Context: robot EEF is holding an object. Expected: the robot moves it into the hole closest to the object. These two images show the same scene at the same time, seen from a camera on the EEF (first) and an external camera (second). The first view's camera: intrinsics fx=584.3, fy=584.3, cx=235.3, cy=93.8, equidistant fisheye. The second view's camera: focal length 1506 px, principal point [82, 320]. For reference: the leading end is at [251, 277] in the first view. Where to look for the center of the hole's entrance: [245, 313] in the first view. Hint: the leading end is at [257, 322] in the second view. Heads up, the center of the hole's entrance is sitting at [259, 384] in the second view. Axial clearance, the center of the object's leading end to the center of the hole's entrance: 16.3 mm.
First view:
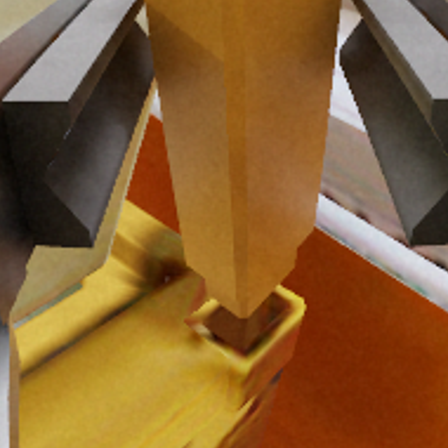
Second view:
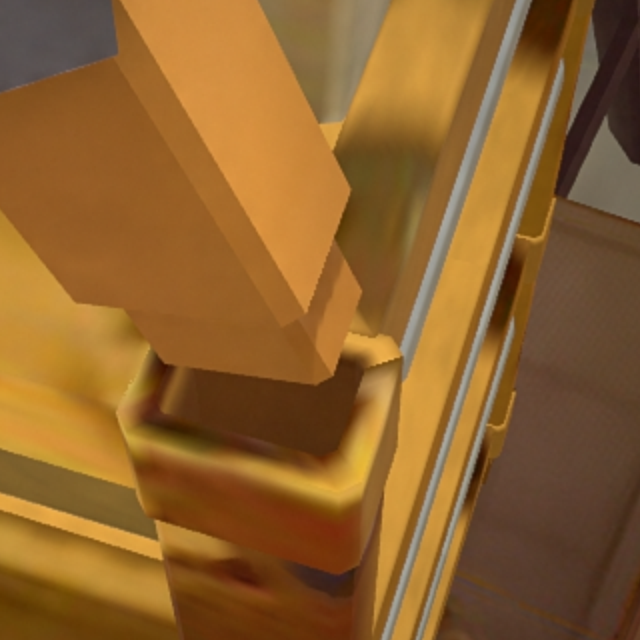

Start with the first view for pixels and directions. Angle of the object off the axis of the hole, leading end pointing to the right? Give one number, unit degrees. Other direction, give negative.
5

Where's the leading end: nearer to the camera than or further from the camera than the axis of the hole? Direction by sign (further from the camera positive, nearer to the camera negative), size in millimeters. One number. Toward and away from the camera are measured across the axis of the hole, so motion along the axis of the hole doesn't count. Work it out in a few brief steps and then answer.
The first view: leading end at [251, 277], hole at [245, 313]
The second view: leading end at [257, 322], hole at [259, 384]
Let g be the gap along the axis, d the offset away from the first view's camera, and s the offset to the right in the first view
s ≈ 0.0 mm
In the first view it looks 11.2 mm out along the axis: 0.67 g + 0.74 d = 11.2
In the second view it looks 0.4 mm across the axis (right is positive): 0.99 d + 0.15 s = 0.4
Solving: g = 16.3 mm, d = 0.4 mm
Answer: 0.4

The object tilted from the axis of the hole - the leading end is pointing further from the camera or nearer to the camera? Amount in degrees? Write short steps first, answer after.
If it were straight, the object would be seen about 46° from end-on
It's seen about 30° from end-on
Its rear end leans 46 - 30 = 16° nearer to the camera, so its leading end points further from the camera
Answer: 16° further
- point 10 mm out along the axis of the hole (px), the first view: [249, 291]
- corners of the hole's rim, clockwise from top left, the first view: [196, 321], [250, 278], [291, 303], [240, 351]
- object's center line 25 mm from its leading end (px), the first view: [251, 231]
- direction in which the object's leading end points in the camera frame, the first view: [0.02, 0.74, 0.67]
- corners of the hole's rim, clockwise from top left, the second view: [189, 312], [369, 358], [334, 461], [148, 409]
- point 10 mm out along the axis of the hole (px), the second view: [256, 347]
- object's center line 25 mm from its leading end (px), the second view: [188, 214]
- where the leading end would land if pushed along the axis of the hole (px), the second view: [262, 383]
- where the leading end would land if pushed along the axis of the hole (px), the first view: [245, 312]
